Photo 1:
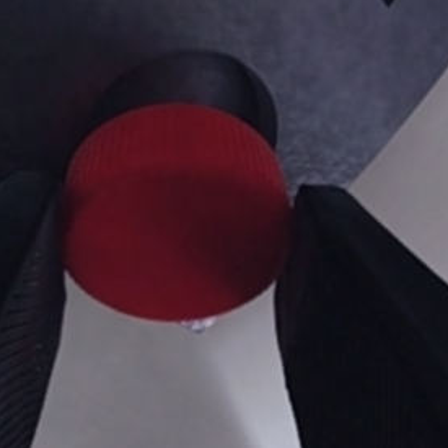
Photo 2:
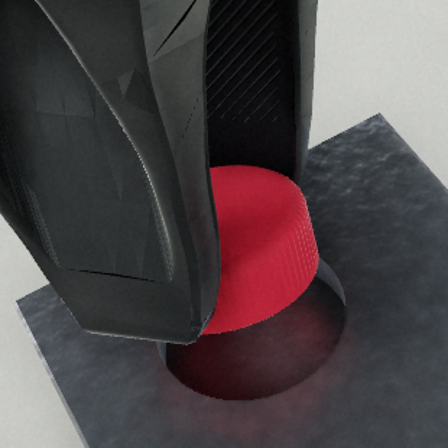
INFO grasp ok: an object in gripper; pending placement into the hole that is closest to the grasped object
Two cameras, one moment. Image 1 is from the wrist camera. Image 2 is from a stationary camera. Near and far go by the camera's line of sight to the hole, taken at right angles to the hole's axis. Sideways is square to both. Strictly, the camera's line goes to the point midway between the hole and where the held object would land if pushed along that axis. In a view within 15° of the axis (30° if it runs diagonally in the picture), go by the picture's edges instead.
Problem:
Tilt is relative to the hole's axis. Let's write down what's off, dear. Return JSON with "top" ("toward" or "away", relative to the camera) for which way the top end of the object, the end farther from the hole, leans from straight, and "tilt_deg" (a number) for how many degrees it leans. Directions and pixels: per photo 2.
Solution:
{"top": "away", "tilt_deg": 17}
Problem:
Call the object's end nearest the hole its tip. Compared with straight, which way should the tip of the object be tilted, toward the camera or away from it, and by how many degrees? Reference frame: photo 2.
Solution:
Away from the camera, 17°
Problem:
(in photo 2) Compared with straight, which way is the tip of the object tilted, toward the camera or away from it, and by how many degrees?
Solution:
Toward the camera, 17°
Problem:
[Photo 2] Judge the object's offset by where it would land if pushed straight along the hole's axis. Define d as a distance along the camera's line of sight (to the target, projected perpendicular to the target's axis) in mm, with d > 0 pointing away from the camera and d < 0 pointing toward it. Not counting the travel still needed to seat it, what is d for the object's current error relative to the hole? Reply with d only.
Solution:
4.9
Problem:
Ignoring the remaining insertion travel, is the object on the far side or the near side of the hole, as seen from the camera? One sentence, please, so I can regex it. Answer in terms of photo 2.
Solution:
It is on the far side.
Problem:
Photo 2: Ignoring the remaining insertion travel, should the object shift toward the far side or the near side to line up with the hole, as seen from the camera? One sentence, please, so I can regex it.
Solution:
It should shift toward the near side.
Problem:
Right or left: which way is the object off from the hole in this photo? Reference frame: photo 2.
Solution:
It's off to the left.
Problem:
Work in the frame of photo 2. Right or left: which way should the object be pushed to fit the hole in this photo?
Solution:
It should be pushed to the right.
